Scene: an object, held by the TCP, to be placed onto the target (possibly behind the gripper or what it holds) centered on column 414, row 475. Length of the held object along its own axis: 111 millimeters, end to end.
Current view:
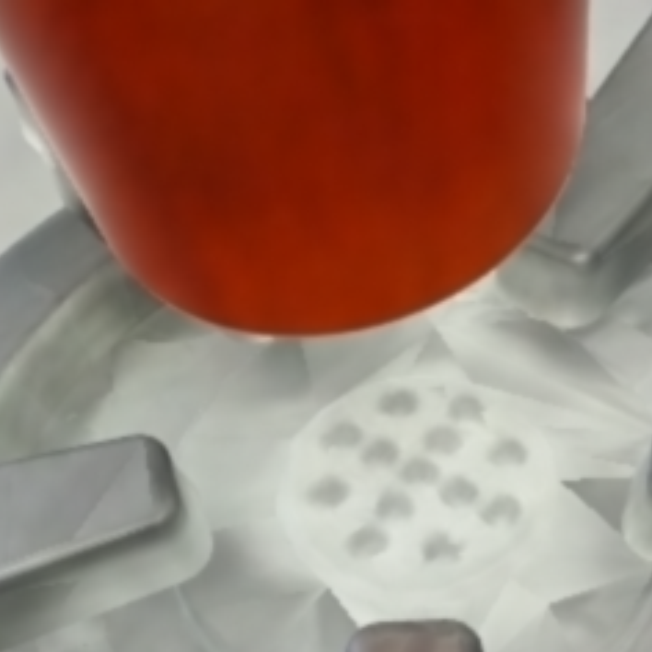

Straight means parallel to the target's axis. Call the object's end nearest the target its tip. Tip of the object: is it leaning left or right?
Right.
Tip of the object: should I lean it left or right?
Left.
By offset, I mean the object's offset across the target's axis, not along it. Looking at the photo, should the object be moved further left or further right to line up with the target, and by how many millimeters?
Further right, 3.5 mm
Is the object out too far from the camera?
Yes
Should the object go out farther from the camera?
No
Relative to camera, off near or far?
Far
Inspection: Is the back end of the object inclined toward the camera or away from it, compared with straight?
The back end is inclined 5° toward the camera.
